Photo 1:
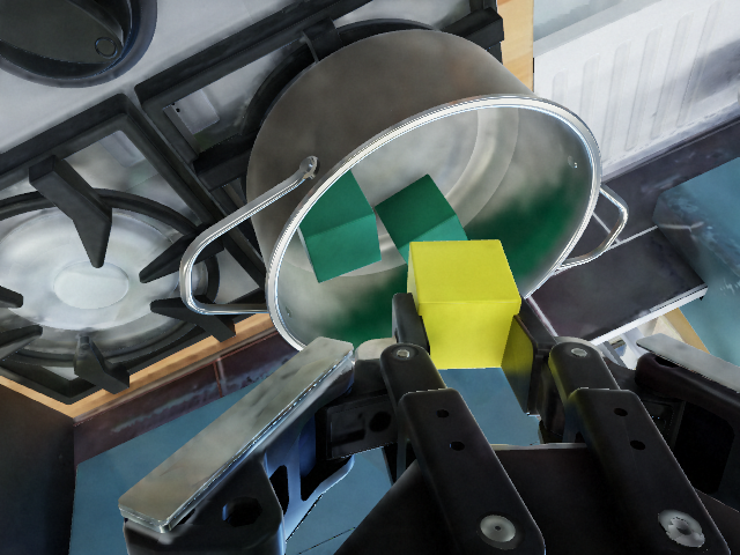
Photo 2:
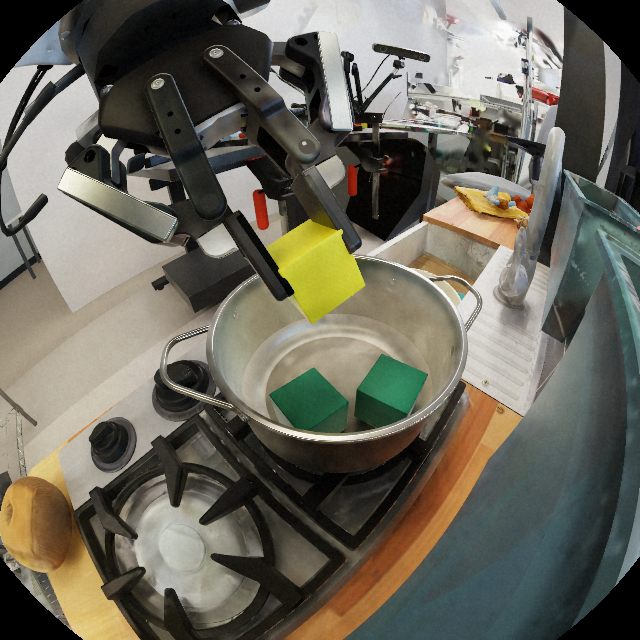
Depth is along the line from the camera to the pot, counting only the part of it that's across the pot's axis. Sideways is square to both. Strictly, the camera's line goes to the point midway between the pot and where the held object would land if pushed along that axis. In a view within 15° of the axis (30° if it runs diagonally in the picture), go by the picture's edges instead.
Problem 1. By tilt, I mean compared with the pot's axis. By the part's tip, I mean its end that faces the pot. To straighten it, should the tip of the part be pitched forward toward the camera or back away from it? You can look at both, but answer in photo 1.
The tip should be pitched forward toward the camera.

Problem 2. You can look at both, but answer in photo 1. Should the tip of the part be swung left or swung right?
It should be swung left.

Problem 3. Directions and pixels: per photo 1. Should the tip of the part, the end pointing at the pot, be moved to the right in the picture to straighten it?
No

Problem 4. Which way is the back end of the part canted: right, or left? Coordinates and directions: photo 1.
It's canted left.

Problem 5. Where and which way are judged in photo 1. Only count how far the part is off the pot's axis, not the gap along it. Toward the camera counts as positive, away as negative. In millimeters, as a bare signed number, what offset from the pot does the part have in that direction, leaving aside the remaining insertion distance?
7

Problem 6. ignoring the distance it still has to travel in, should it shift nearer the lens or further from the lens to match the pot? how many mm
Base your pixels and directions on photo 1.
further from the lens, 7 mm

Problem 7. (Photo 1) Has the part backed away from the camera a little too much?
No
